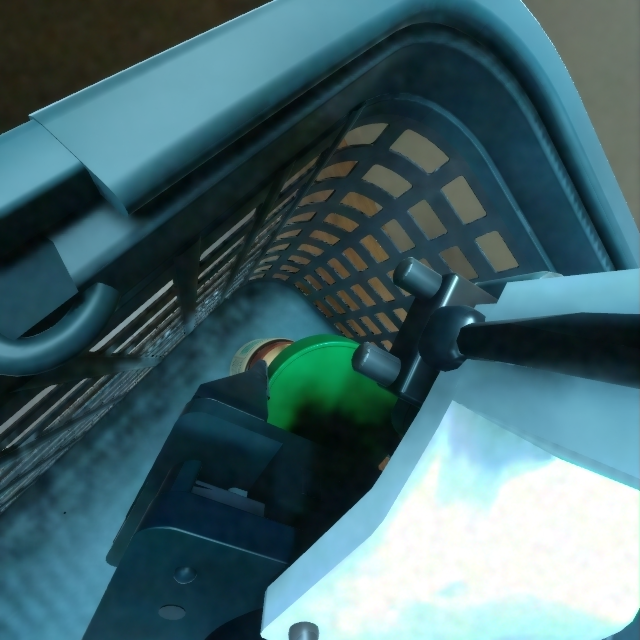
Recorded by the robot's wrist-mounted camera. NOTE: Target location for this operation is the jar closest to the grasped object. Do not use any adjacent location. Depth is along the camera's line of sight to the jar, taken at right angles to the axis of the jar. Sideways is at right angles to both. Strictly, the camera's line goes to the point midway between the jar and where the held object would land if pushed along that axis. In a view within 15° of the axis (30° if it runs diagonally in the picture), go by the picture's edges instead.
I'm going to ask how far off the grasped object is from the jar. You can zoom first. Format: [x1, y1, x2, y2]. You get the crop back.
[110, 210, 410, 510]
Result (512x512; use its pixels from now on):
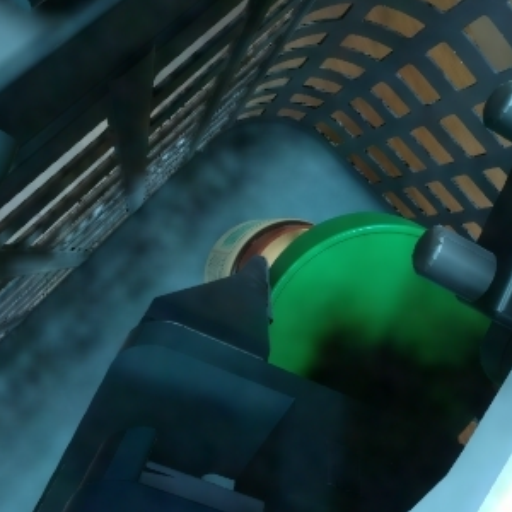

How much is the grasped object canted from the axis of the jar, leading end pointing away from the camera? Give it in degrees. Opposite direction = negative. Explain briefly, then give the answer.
Leading end at (365, 323)
20 mm back along its center line: (382, 350)
If it were straight, that would be at (402, 336)
The difference has a component of 13.6 px nearer to the camera
At about 3.28 px/mm, that's 13.6 / 3.28 = 4.1 mm
Its back end leans asin(4.1 / 20) = 12° that way, so its leading end points further from the camera
=> 12

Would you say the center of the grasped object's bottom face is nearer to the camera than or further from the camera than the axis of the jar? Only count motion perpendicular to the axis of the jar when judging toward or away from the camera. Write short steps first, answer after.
Leading end at (365, 323), jar at (307, 288)
Gap along the axis ≈ 86.1 mm
Pushed straight on, it lands at (274, 290)
Its miss has a component of 30.4 px nearer to the camera
Scale that way ≈ 2.04 px/mm
Offset = 30.4 / 2.04 = 14.9 mm
=> Nearer

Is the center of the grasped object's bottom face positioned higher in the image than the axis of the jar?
No
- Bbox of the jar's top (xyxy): [244, 225, 362, 353]
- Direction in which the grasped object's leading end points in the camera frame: [-0.20, -0.07, 0.98]
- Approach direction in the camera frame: [-0.46, 0.07, 0.88]
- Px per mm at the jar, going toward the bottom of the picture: 2.2
